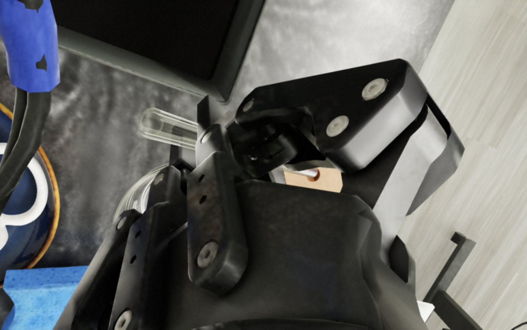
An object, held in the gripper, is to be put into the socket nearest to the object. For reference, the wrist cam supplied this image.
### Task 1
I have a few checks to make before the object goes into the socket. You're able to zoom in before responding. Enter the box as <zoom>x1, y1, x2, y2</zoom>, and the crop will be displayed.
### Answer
<zoom>270, 120, 370, 220</zoom>
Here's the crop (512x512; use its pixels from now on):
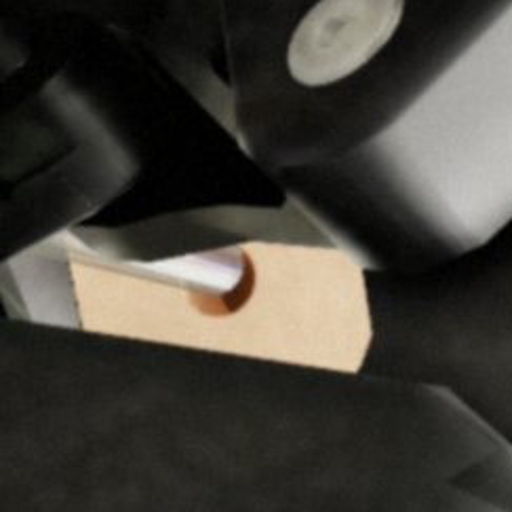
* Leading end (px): (213, 264)
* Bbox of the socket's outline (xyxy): [178, 238, 255, 316]
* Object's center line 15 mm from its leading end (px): (189, 256)
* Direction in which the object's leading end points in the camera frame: [0.37, 0.09, 0.93]
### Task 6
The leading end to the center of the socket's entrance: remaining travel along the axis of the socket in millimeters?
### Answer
Can't tell exactly from nearly end-on: probably 16 to 52 mm. A look from the side would settle it.
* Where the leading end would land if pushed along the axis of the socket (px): (252, 275)
